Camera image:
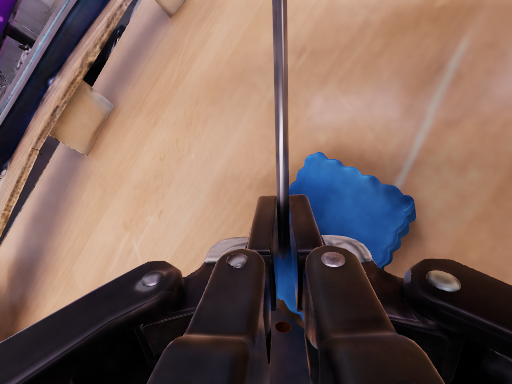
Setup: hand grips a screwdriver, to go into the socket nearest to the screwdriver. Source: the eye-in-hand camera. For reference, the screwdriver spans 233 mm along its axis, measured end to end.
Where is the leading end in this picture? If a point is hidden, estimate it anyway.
(283, 258)
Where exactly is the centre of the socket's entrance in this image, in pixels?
(282, 326)
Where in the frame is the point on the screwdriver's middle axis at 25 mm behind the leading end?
(281, 197)
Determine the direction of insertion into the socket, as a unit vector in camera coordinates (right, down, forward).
[0.00, 0.98, 0.18]
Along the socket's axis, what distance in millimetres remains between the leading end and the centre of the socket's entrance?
28.5 mm
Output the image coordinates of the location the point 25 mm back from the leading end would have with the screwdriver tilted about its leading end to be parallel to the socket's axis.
(285, 196)
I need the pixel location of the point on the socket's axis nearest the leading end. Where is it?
(284, 261)
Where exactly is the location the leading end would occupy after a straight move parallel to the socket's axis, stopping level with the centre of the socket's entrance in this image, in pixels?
(282, 323)
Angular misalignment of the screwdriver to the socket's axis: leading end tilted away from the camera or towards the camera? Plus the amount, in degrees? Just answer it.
5 degrees away
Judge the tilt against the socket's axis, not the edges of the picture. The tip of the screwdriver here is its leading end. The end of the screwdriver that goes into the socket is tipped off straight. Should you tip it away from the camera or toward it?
toward
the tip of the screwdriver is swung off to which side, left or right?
right
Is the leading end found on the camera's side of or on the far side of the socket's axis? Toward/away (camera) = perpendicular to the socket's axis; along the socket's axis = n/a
Far side
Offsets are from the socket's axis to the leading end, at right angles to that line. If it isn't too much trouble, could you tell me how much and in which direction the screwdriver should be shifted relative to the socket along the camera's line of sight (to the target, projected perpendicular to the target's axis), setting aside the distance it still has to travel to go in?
2.0 mm toward the camera
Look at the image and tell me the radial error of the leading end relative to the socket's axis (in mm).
2.0
